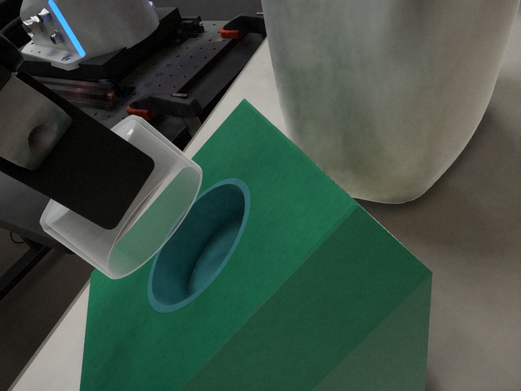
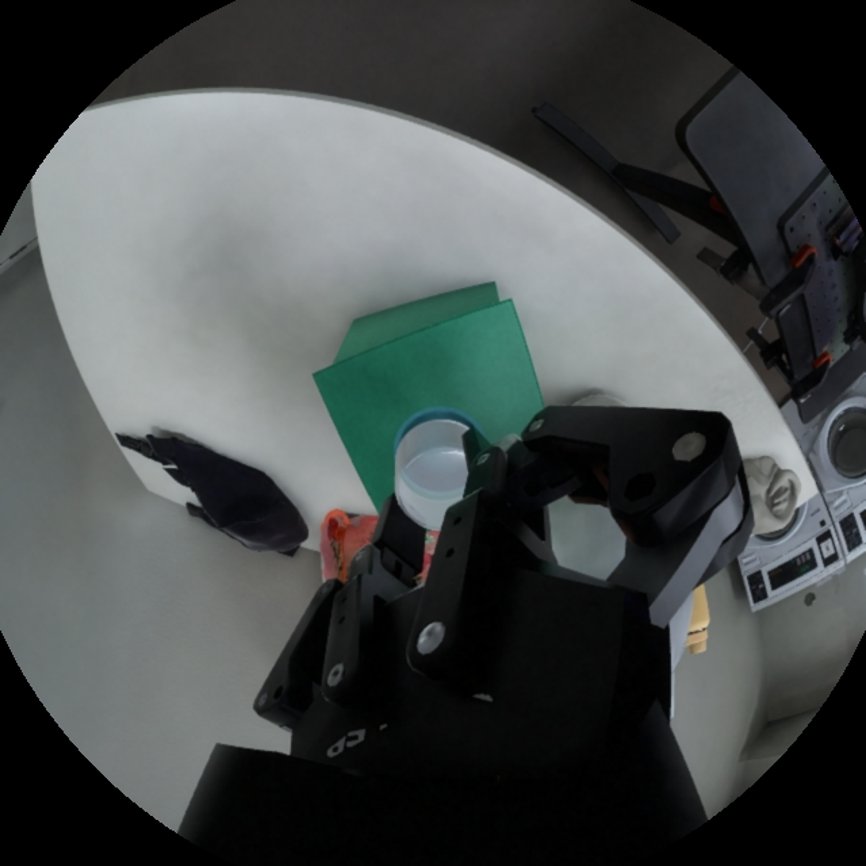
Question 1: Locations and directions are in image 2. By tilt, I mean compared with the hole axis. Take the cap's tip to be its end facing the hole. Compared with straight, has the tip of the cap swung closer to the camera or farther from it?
closer
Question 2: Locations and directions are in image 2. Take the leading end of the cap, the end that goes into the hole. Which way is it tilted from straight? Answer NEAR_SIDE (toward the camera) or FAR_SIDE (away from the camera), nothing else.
NEAR_SIDE
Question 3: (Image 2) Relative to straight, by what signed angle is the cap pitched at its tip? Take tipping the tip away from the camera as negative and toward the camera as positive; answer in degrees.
+3°
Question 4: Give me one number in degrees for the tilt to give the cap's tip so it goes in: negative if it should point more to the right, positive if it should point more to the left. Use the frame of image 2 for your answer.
-4°
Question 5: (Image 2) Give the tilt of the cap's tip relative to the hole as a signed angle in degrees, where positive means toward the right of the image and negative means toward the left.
-4°
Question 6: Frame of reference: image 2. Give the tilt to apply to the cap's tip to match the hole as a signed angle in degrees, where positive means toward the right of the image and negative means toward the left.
+4°
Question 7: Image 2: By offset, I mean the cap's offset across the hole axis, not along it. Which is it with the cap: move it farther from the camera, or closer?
Move it farther from the camera, 2.0 mm.
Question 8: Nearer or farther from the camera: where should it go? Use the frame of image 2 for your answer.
farther
